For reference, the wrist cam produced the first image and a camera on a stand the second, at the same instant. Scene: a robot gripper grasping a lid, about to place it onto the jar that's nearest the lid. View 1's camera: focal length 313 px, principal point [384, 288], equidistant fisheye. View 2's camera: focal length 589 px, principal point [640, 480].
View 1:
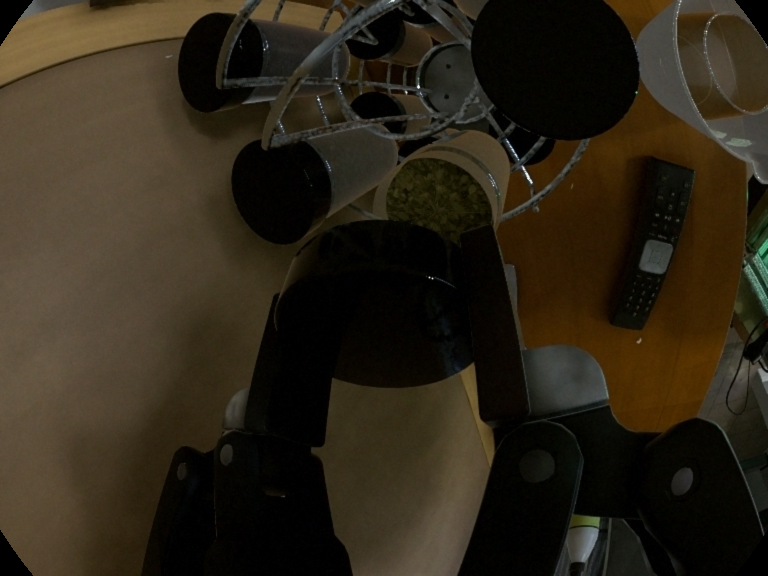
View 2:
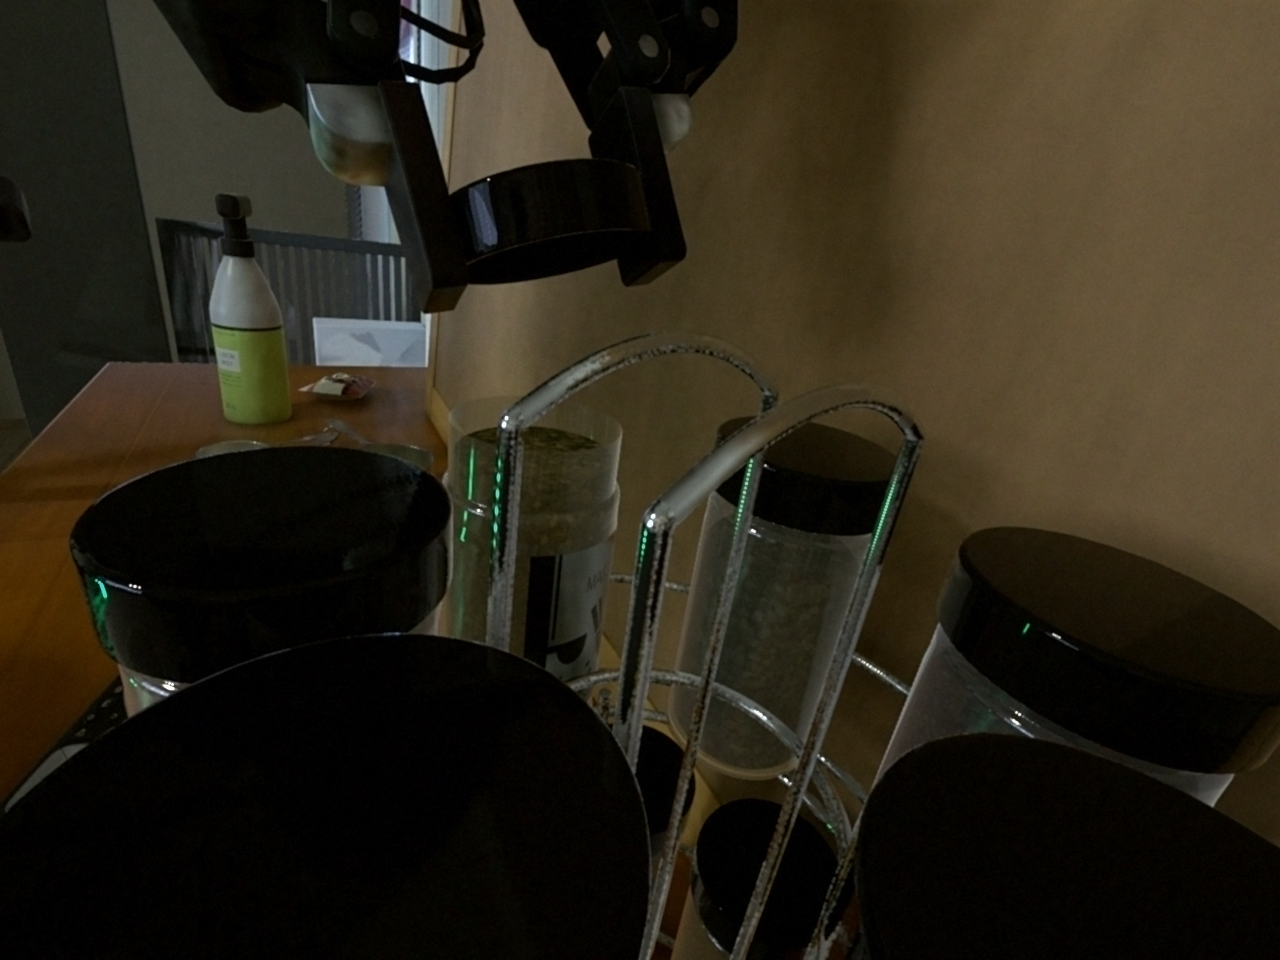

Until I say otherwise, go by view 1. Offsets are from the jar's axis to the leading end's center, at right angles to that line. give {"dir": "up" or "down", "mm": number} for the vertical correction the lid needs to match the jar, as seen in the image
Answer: {"dir": "up", "mm": 7}
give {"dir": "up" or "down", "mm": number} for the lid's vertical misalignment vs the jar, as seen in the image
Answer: {"dir": "down", "mm": 7}
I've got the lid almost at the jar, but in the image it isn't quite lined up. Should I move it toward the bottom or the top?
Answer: top
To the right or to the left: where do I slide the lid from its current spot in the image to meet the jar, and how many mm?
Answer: To the right, 1 mm
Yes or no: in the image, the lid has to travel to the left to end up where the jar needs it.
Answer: No
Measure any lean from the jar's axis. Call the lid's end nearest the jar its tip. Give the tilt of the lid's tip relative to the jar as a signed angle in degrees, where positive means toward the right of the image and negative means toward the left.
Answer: -18.8°
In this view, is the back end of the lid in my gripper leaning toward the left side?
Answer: No
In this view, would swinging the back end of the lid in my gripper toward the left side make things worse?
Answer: No
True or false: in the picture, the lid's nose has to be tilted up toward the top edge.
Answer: False
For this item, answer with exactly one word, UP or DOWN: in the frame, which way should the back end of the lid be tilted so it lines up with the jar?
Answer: UP
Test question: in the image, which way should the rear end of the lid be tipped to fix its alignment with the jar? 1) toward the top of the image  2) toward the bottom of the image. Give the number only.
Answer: 1
